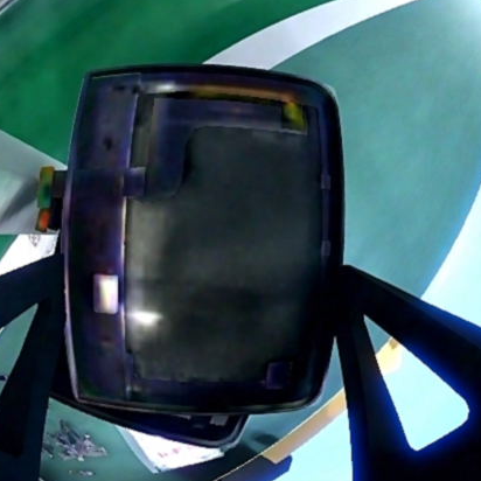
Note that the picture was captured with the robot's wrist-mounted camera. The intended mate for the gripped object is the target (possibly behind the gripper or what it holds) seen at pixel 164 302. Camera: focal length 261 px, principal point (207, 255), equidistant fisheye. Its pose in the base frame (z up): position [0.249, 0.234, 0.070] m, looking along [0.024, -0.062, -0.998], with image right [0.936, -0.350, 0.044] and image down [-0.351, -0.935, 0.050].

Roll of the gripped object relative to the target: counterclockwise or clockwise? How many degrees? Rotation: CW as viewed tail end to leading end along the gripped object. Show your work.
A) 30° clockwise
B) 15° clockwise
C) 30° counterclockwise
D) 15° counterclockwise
Across its leading end, its midline runs from (197, 412) to (211, 67)
Matched to the target, that would run from (152, 405) to (257, 76)
So it's rolled about 15° counterclockwise
Final answer: D
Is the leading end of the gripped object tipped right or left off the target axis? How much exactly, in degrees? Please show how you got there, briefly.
Leading end at (204, 239)
10 mm back along its center line: (204, 238)
If it were straight, that would be at (205, 238)
The difference has a component of 0.4 px left
At about 3.54 px/mm, that's 0.4 / 3.54 = 0.1 mm
Its tail end leans asin(0.1 / 10) = 1° that way, so its leading end points right
Final answer: 1° right
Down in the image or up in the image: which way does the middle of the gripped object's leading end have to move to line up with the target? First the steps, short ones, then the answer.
Leading end at (204, 239), target at (164, 302)
Gap along the axis ≈ 3.5 mm
Pushed straight on, it lands at (203, 239)
Its miss has a component of 63.3 px up in the image
Scale that way ≈ 2.96 px/mm
Offset = 63.3 / 2.96 = 21.4 mm
Final answer: Down
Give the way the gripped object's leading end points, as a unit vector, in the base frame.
[0.01, 0.00, -1.00]
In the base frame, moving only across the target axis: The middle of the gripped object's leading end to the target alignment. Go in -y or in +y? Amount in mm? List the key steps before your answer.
Move right ≈ -13.4 mm, along [0.94, -0.35, 0.00]
Move down in the image ≈ 21.4 mm, along [-0.35, -0.94, 0.00]
y: -13.4 × -0.35 + 21.4 × -0.94 = -15.4 mm
Final answer: 15.4 mm -y
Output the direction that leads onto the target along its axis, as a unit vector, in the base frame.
[0.00, 0.00, -1.00]
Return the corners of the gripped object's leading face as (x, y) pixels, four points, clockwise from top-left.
(84, 73), (335, 86), (320, 405), (74, 398)
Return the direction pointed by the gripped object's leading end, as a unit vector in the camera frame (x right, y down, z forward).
[-0.03, -0.06, 1.00]
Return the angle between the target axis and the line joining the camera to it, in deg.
15
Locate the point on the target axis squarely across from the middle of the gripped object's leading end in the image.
(163, 304)
